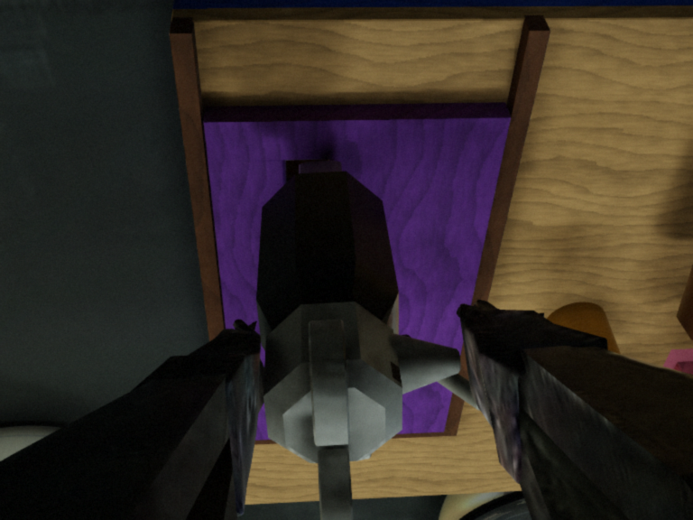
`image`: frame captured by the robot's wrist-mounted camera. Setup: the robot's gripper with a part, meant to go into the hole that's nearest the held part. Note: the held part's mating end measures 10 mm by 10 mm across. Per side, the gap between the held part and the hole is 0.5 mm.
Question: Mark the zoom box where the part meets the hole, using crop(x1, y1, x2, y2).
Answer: crop(230, 120, 440, 330)
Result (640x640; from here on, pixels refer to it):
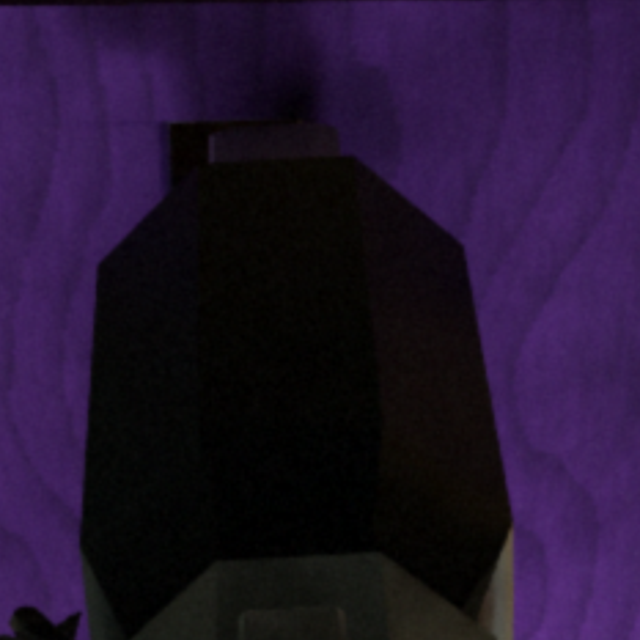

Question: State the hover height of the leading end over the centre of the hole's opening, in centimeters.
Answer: 0.33

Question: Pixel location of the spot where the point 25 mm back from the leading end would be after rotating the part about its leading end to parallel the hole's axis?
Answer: (293, 382)

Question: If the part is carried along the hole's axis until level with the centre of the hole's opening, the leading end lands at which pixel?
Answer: (273, 136)

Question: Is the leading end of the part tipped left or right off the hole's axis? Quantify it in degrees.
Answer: 1° right

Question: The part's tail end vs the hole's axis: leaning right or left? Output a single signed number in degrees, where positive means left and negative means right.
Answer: 1

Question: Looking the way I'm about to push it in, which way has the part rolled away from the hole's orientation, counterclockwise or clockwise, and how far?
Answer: Counterclockwise, 3°.

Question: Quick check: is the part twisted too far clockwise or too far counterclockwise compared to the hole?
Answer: counterclockwise

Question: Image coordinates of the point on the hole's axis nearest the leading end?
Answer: (239, 207)

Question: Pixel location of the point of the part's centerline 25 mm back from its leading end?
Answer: (284, 324)

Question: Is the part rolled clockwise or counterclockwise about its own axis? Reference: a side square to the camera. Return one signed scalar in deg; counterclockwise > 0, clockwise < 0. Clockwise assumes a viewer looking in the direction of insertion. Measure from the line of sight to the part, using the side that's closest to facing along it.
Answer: 0

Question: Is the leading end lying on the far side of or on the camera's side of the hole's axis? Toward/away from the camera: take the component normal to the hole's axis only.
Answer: camera's side

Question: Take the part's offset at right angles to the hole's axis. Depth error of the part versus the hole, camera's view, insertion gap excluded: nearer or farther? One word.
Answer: nearer

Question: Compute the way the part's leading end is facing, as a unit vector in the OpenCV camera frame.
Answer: [-0.05, -0.55, 0.83]

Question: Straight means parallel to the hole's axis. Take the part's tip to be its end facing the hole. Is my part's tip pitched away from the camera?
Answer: Yes.

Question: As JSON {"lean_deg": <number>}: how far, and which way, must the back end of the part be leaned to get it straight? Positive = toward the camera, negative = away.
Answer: {"lean_deg": -12}

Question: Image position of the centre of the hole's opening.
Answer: (237, 180)
